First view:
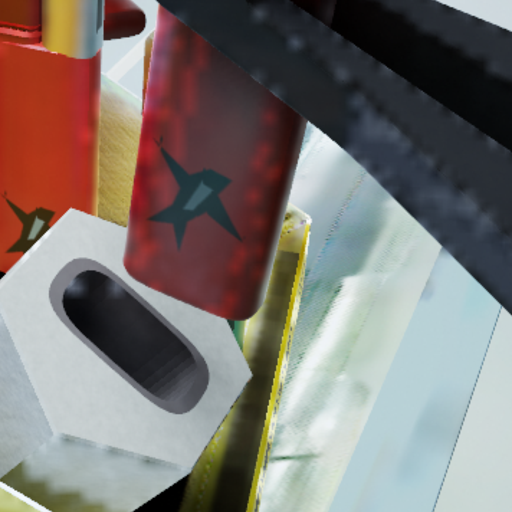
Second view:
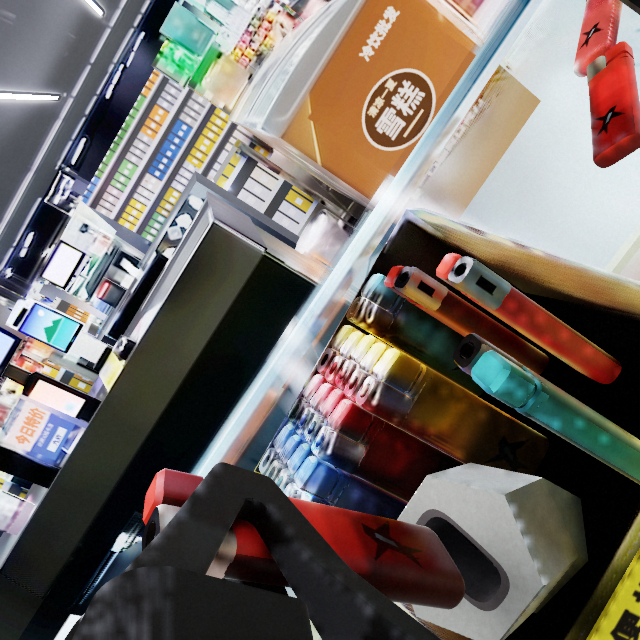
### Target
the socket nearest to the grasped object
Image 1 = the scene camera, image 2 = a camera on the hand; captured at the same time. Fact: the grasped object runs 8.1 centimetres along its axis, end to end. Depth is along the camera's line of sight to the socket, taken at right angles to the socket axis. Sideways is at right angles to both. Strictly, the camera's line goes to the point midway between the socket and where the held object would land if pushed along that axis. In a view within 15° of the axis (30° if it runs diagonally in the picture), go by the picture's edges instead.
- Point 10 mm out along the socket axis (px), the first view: (163, 308)
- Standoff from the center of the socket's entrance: 15.3 mm
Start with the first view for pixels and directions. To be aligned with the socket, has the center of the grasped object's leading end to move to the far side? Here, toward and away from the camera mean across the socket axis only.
No
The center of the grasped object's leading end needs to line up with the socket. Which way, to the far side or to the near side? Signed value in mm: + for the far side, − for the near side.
-3.0
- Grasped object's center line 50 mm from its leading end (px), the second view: (278, 537)
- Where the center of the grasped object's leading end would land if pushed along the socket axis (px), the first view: (142, 328)
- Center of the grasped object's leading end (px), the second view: (441, 566)
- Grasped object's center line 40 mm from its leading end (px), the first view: (231, 80)
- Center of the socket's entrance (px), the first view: (131, 335)
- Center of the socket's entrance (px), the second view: (458, 558)
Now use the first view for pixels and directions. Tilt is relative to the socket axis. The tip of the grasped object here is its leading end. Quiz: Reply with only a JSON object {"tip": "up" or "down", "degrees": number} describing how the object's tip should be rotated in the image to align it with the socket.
{"tip": "up", "degrees": 28}
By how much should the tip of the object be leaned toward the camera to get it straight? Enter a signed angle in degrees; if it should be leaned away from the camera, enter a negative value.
5°
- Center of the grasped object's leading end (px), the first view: (192, 286)
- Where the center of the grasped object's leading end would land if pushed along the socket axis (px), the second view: (466, 553)
